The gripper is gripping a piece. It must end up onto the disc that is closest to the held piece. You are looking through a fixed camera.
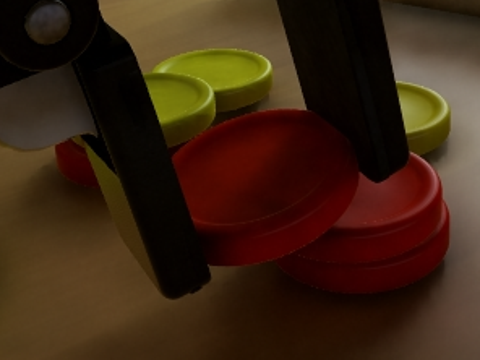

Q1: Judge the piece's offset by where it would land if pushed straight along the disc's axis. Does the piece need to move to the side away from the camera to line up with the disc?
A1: Yes
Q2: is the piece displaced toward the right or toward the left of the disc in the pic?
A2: toward the left
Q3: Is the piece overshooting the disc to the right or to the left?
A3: left
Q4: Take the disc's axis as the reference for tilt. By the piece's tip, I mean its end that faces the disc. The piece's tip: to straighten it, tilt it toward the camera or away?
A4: Toward, by 7°.
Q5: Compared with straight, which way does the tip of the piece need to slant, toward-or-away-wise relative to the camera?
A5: Toward the camera
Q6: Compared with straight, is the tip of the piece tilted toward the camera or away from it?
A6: The tip is tilted 7° away from the camera.
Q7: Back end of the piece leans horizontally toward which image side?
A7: Left
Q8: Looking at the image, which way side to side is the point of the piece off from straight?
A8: Right
